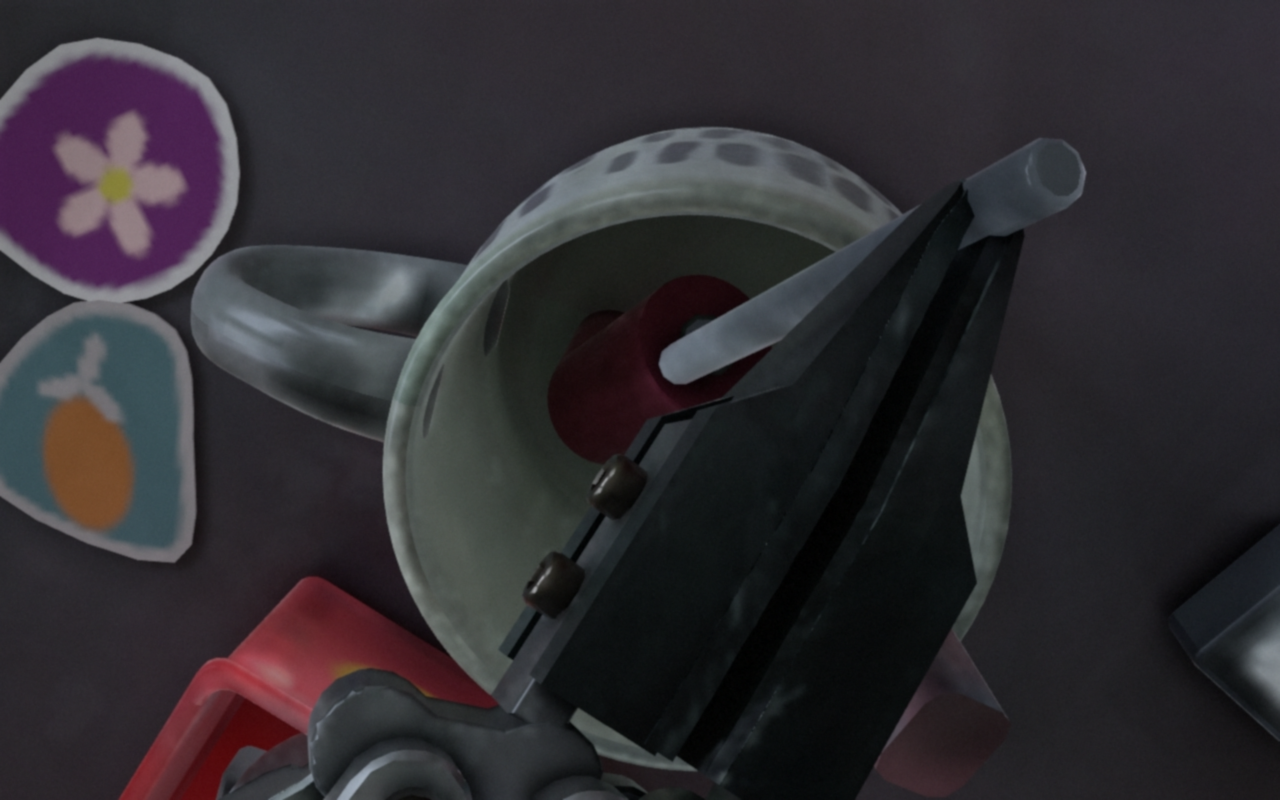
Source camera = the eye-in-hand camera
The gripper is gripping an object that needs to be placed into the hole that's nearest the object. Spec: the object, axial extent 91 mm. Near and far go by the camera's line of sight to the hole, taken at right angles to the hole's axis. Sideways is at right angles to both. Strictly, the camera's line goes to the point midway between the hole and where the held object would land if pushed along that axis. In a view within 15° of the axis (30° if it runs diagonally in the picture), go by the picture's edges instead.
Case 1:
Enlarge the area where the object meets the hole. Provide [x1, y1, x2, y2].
[570, 260, 790, 480]
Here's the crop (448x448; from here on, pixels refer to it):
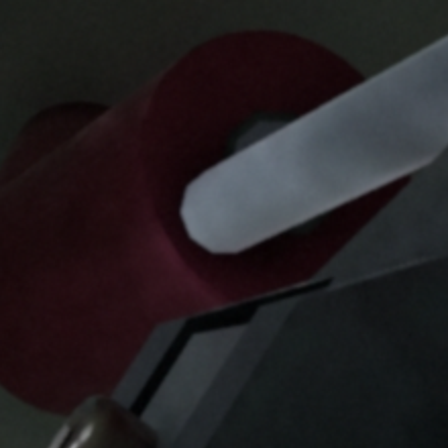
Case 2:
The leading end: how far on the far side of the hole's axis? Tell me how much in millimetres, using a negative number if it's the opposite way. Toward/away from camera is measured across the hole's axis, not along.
-7.5
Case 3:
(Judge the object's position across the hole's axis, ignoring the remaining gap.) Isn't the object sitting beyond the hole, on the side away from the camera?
No
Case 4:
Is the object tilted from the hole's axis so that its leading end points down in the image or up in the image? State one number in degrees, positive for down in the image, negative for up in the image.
-1
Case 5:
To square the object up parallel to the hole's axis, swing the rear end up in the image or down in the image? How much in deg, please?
1° up
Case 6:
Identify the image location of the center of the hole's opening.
(281, 172)
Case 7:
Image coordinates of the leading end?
(217, 213)
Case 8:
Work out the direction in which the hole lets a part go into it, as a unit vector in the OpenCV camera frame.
[-0.40, 0.22, 0.89]
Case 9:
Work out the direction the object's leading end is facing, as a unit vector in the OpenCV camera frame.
[-0.34, 0.16, 0.93]
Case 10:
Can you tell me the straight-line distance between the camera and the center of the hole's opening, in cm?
19.4 cm
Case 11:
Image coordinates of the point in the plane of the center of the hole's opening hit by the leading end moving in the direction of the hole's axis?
(211, 217)
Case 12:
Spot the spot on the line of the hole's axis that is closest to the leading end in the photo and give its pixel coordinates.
(288, 168)
